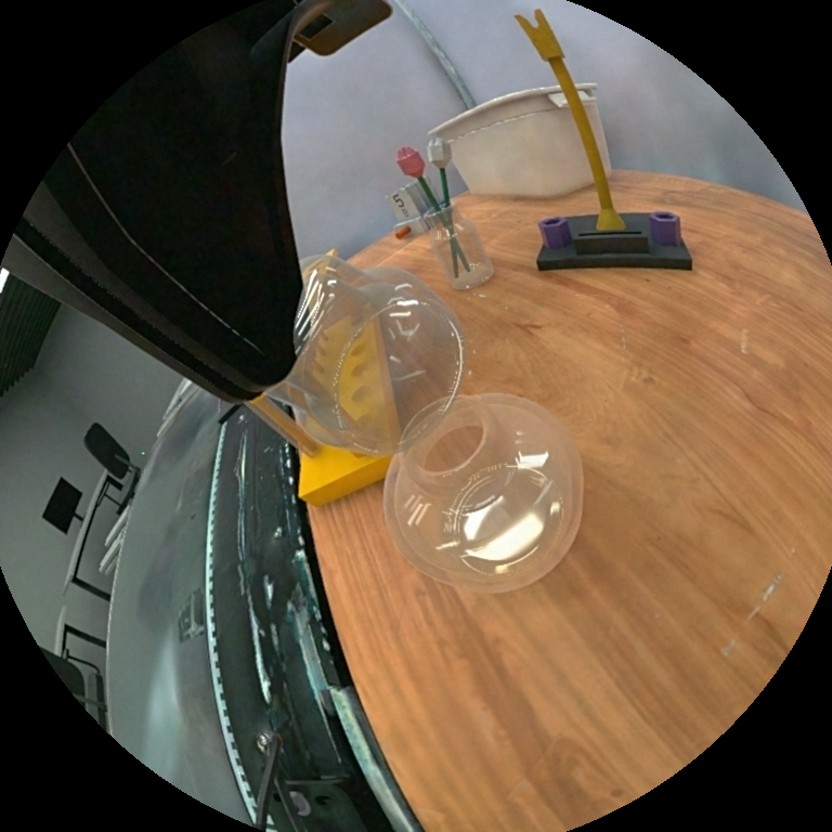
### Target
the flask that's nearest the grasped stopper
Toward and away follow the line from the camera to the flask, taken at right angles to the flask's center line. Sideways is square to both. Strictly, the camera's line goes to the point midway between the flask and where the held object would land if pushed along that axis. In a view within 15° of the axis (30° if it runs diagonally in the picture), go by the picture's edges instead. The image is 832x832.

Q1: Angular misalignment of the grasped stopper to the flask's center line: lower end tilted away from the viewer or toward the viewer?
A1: Away
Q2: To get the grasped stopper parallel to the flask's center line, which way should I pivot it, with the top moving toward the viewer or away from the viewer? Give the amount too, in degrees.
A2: Away, 17.2°
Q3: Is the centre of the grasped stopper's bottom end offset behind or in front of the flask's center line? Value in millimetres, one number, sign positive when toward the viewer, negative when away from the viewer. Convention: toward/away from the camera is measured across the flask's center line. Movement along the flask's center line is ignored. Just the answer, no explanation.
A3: -0.7
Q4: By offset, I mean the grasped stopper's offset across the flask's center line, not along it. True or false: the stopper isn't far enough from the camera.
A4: False
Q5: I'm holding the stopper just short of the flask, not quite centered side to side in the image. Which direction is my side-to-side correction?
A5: Rightward.
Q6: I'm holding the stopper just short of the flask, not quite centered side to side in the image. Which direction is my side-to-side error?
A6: Leftward.
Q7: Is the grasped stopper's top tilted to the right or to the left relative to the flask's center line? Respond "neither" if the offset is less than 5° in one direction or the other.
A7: Left
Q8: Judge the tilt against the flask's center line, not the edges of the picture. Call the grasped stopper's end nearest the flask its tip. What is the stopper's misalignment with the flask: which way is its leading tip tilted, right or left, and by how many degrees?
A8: Right, 17.7 degrees
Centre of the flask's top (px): [443, 433]
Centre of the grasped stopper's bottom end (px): [389, 370]
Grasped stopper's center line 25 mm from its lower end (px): [300, 325]
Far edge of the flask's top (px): [422, 405]
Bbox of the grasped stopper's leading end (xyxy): [332, 294, 469, 456]
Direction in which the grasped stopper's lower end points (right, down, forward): [0.56, 0.21, 0.80]
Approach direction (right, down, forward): [0.46, 0.59, 0.66]
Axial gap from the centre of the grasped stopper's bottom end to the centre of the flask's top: 26.4 mm
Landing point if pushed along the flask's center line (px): [437, 434]
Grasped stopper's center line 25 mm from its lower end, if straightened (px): [323, 281]
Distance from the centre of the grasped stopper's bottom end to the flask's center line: 1.6 mm
